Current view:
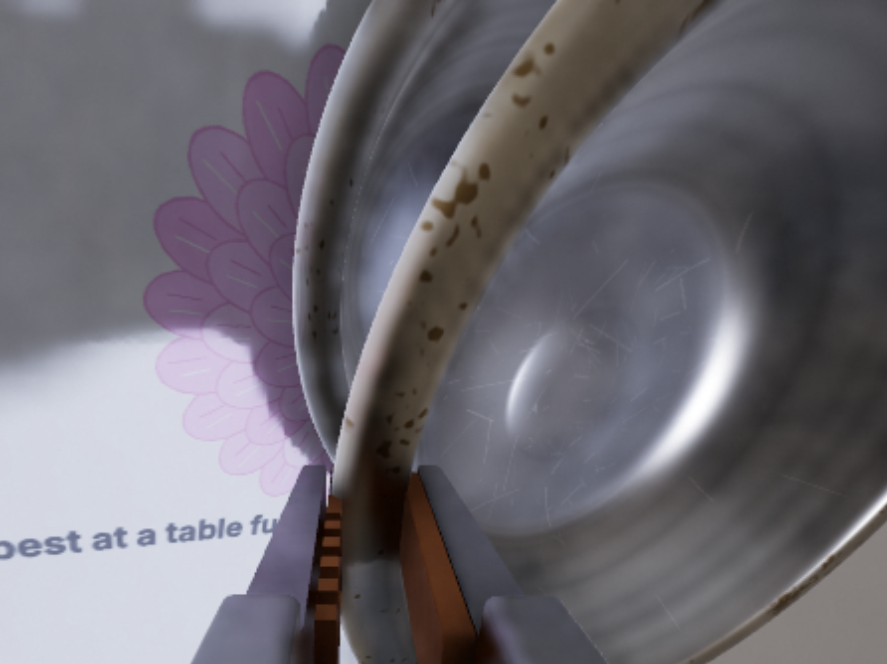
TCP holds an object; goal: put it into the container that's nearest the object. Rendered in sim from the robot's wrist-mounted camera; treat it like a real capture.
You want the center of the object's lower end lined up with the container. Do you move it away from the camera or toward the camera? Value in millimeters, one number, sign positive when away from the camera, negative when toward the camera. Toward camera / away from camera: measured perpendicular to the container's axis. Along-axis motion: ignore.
1.1
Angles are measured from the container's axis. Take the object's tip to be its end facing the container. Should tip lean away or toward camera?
toward
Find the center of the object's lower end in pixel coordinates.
(571, 391)
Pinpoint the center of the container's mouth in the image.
(573, 300)
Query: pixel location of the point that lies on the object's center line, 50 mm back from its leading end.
(738, 465)
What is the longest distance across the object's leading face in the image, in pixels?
364 px
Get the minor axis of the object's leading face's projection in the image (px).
232 px
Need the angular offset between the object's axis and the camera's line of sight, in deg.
49.0°
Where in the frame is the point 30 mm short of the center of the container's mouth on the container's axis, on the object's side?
(665, 319)
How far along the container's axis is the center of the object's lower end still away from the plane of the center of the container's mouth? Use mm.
15.3 mm
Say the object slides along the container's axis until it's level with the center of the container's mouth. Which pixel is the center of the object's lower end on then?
(535, 376)
